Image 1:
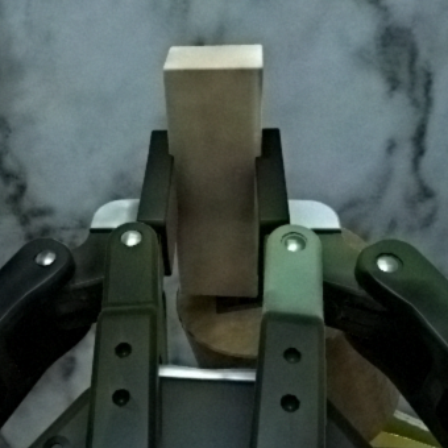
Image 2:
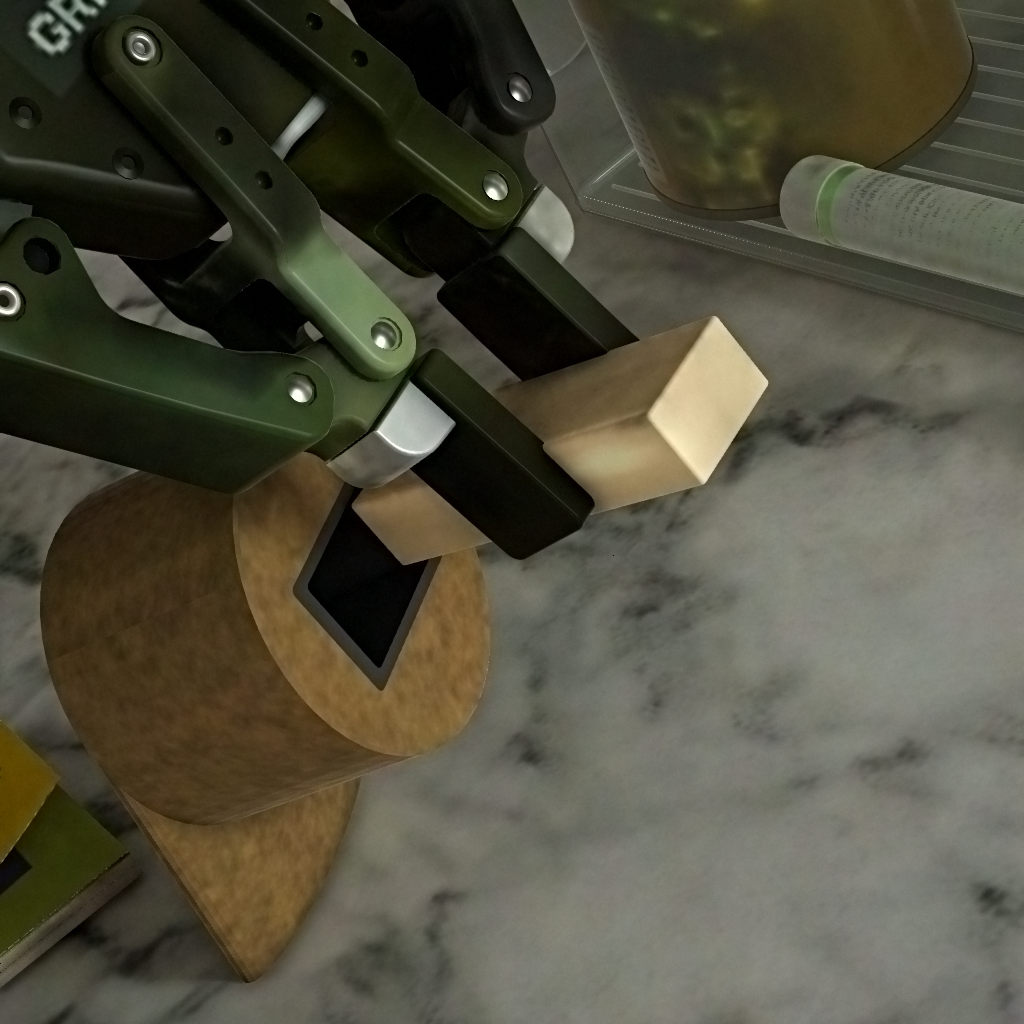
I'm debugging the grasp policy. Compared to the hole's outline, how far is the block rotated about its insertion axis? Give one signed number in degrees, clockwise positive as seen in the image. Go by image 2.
2°

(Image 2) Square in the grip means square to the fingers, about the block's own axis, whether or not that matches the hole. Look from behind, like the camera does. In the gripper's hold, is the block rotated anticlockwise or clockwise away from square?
It's rotated clockwise by 2 degrees.

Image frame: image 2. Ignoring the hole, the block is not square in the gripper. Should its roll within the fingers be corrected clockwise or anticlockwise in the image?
Anticlockwise

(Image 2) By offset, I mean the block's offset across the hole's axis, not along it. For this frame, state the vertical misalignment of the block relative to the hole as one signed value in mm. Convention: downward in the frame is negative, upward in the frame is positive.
+10.6 mm

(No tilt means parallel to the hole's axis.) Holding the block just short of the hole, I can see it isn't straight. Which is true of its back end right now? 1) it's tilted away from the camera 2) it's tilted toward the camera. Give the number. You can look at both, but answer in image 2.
2

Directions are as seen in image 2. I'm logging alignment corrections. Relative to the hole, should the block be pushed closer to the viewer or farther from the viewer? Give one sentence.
It should be pushed closer to the viewer.

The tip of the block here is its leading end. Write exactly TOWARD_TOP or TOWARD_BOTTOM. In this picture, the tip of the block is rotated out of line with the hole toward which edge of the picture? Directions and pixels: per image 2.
TOWARD_TOP

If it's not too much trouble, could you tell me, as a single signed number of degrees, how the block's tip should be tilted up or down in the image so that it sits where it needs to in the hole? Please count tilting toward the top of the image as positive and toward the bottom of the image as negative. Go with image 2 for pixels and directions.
-4°
